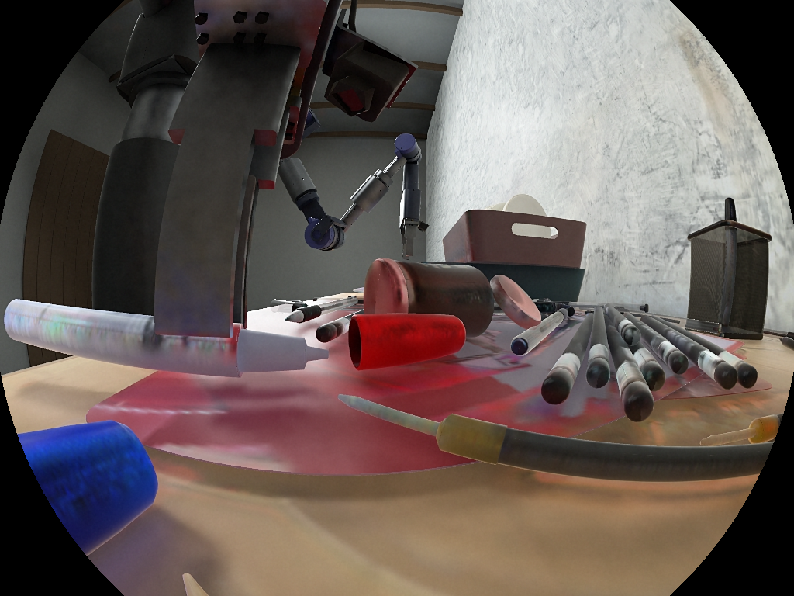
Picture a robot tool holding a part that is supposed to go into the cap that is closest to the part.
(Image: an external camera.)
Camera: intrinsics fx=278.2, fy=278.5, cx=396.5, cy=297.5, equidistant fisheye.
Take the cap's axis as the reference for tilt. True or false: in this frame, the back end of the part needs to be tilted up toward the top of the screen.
False
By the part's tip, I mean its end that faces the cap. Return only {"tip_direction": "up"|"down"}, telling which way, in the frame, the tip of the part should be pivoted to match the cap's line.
{"tip_direction": "up"}
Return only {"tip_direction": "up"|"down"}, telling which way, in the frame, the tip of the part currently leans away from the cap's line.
{"tip_direction": "down"}
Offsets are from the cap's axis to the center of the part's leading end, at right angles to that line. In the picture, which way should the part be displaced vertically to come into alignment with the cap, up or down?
Up
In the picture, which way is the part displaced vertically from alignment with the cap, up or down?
Down
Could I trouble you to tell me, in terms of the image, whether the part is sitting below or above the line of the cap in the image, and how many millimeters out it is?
Below, 3 mm
